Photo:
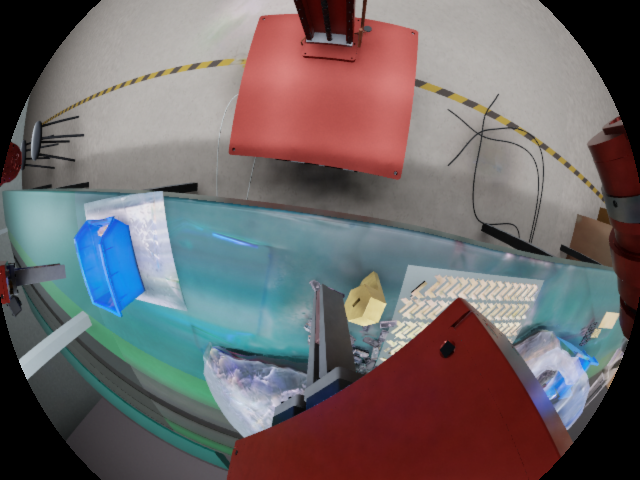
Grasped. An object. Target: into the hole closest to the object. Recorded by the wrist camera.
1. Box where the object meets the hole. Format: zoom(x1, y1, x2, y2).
zoom(310, 250, 410, 350)
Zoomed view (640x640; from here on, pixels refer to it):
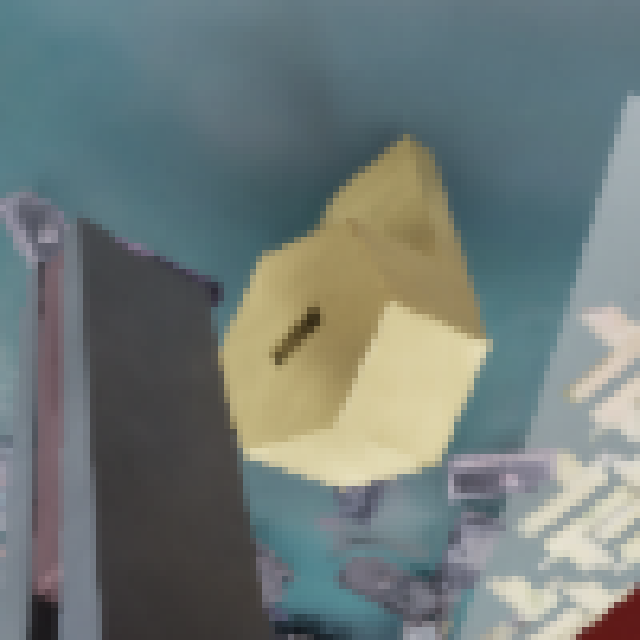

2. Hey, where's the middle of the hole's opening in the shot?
[296, 336]

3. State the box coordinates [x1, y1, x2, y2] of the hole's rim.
[270, 303, 323, 368]

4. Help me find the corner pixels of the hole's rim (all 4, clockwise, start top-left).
[315, 303], [323, 320], [277, 368], [270, 351]

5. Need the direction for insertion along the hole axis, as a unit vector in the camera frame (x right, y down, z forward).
[0.81, 0.45, 0.38]

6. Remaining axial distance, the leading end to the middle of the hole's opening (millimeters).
14.3 mm

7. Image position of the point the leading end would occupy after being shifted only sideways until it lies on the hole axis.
[216, 302]

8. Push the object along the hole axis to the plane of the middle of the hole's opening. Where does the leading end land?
[282, 346]

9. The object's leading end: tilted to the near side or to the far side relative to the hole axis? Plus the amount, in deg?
Hard to tell from this view: somewhere between 12.0 deg to the near side and 17.0 deg to the far side. I'd look again from closer, or from another side.

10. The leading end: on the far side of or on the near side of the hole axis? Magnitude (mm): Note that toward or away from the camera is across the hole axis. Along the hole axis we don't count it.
1.8 mm to the far side

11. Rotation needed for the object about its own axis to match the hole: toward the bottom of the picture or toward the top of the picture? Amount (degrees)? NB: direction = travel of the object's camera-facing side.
Hard to tell from this view: probably between 24.0 deg up and 13.0 deg down. A closer look or another angle would help.

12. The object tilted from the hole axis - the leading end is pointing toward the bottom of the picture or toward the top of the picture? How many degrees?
Hard to tell from this view: somewhere between 17.0 deg up and 12.0 deg down. I'd look again from closer, or from another side.

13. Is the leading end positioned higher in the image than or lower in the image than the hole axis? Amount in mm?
2.1 mm lower

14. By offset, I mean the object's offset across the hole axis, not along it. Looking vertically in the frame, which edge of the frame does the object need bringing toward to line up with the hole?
The top edge
